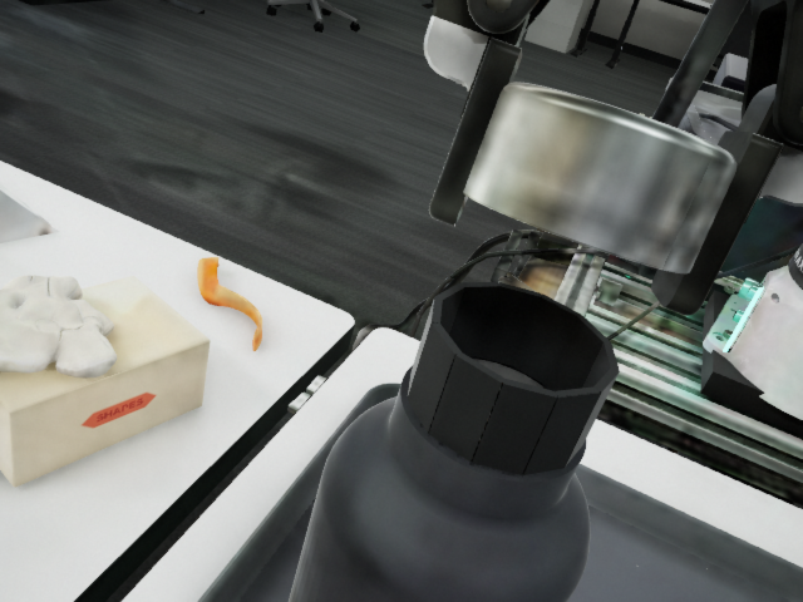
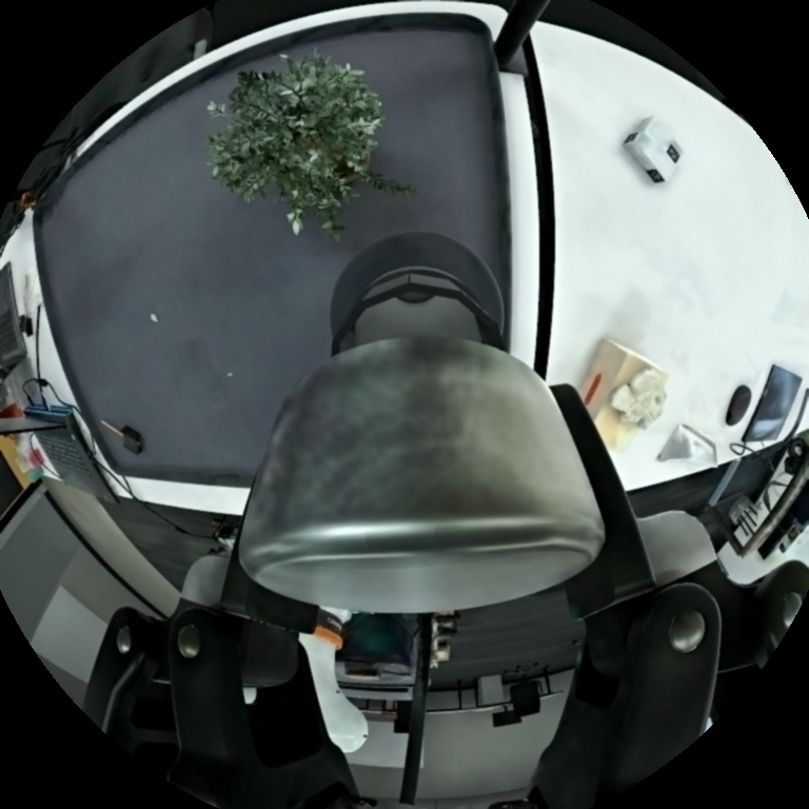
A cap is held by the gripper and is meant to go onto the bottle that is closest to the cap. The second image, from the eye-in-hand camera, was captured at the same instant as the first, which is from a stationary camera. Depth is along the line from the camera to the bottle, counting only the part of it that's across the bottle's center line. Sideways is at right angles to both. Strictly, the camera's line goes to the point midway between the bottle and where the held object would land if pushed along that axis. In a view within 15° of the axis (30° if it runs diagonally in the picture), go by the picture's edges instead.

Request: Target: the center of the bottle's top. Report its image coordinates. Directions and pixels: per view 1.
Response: (525,332)

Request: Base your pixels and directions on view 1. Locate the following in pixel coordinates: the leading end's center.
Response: (571,229)

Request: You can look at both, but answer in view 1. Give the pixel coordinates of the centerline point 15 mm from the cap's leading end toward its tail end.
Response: (599,161)

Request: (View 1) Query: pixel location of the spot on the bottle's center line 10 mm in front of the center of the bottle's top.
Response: (540,295)

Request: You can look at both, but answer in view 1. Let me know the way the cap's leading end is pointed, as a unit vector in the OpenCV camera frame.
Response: [-0.32, 0.92, 0.25]

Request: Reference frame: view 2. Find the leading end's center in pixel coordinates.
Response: (418,457)

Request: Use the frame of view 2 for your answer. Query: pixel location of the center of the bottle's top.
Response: (418,375)

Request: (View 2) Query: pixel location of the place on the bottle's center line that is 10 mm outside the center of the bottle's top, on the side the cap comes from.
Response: (419,395)

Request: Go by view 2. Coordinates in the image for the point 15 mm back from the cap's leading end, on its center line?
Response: (422,538)

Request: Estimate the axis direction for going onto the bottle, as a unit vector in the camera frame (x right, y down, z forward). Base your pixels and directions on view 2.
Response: [0.02, -0.49, 0.87]

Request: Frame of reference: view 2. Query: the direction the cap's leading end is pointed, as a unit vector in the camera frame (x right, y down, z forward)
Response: [-0.02, -0.71, 0.70]

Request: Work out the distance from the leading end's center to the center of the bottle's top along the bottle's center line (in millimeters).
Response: 25

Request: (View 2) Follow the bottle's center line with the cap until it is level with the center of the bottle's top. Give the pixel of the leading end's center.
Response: (416,391)

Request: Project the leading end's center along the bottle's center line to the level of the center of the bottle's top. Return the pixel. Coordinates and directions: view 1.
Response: (532,326)

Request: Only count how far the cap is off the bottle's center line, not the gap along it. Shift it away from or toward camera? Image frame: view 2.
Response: Toward

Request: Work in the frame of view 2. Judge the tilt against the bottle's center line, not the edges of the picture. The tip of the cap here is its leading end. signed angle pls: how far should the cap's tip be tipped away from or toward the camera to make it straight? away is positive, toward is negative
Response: +16°

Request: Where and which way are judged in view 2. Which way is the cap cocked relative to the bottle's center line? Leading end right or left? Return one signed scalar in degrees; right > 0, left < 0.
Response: -1

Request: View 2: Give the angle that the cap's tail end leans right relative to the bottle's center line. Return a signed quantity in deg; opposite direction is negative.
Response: 1

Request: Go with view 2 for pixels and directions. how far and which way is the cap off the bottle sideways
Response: 1 mm left

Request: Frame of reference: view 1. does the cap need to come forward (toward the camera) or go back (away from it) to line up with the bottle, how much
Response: forward, 4 mm

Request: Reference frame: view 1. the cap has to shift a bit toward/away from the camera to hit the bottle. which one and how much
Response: toward, 4 mm

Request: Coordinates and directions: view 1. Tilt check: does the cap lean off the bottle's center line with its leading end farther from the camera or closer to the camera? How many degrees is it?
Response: 16° closer

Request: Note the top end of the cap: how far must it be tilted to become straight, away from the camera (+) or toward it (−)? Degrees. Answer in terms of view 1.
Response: -16°
